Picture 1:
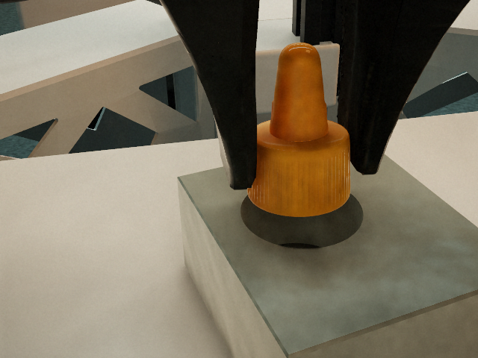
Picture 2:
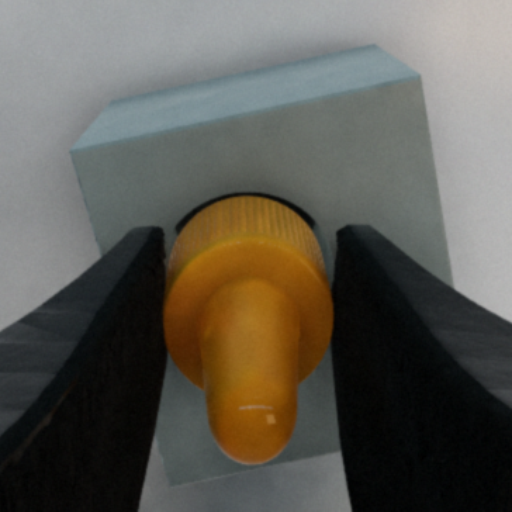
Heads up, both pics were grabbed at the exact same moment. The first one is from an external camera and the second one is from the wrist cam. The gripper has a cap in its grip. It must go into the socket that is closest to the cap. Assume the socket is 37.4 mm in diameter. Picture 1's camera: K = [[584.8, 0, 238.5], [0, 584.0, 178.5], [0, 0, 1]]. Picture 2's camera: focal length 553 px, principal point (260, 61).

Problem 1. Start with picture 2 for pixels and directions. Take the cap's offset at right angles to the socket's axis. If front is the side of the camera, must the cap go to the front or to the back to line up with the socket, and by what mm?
To the back, 3.6 mm.

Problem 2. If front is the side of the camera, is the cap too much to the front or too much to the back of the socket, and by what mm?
Too much to the front, 3.6 mm.

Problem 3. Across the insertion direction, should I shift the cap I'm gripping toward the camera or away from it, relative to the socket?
I should shift it away from the camera.

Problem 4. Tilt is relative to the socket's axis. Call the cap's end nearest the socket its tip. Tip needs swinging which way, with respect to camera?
Toward the camera.

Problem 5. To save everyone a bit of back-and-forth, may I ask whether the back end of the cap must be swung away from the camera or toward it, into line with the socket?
Away
